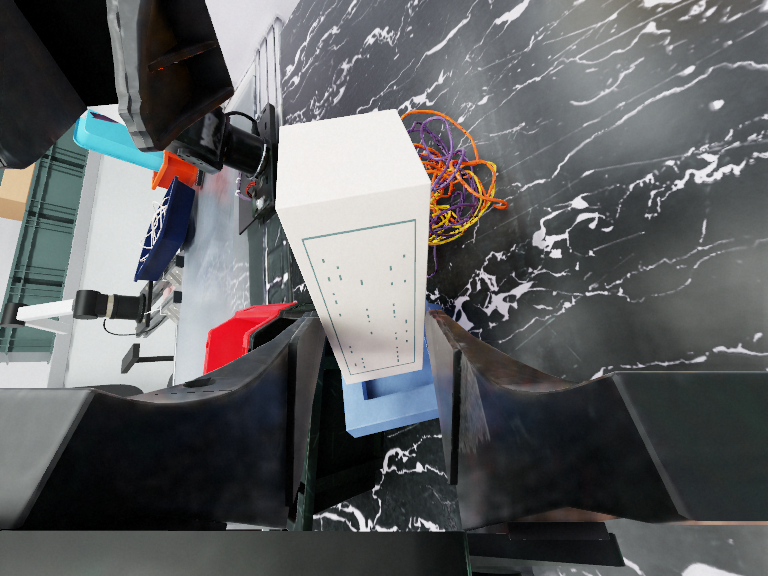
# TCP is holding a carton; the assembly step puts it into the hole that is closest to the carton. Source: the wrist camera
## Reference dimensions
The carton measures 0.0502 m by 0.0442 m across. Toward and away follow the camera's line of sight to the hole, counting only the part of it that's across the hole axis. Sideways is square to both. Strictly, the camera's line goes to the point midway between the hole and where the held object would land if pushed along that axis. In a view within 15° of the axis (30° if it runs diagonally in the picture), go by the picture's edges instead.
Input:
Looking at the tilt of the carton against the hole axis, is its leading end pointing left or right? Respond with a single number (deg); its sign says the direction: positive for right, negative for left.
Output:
-8
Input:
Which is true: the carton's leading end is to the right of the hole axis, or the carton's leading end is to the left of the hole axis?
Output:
Left
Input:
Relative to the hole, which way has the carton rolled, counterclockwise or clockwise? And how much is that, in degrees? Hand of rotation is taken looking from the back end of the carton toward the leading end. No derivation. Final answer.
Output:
Counterclockwise, 1°
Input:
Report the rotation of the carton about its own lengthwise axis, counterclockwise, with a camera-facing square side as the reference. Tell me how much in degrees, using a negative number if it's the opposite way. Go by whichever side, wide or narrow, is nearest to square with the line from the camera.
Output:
1
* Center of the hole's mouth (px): [392, 354]
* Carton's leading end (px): [377, 339]
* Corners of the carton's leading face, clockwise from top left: [338, 313], [403, 301], [422, 369], [346, 385]
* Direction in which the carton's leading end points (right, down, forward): [0.07, 0.63, 0.78]
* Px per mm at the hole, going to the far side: 1.3
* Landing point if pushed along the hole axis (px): [385, 355]
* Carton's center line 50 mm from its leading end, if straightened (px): [354, 291]
